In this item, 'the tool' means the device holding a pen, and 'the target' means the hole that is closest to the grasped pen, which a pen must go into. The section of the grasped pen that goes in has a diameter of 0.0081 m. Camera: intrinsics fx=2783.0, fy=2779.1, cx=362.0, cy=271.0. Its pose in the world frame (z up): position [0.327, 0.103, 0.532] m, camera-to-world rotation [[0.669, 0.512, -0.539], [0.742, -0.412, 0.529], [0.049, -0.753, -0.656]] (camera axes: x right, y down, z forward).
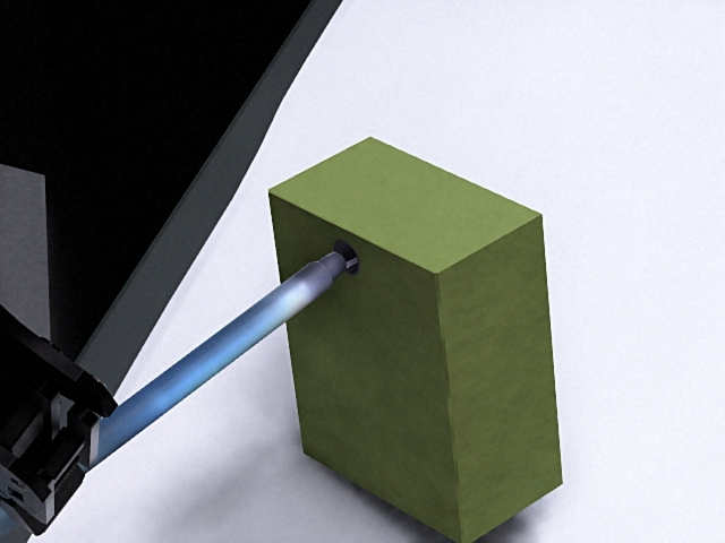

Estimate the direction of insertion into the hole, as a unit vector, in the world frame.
[0.00, 1.00, 0.00]
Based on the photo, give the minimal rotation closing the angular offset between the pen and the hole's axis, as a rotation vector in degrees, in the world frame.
[-3, 0, -6]
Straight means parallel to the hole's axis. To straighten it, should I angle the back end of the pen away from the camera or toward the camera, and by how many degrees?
Away from the camera, 2 degrees
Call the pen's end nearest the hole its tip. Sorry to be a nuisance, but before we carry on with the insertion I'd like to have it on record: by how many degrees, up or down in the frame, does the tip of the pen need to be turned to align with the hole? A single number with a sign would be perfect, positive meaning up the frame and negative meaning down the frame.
-7°
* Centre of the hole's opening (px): (346, 257)
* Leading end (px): (338, 261)
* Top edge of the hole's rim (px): (338, 242)
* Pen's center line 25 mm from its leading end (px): (269, 312)
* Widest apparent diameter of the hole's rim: 35 px
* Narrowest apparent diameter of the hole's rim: 18 px
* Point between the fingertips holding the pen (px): (33, 490)
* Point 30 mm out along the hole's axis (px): (254, 308)
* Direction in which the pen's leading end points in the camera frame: [0.66, -0.51, 0.55]
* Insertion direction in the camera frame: [0.74, -0.41, 0.53]
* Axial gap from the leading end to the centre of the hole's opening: 2.3 mm
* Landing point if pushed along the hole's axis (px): (345, 257)
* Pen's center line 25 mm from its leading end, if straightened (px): (262, 303)
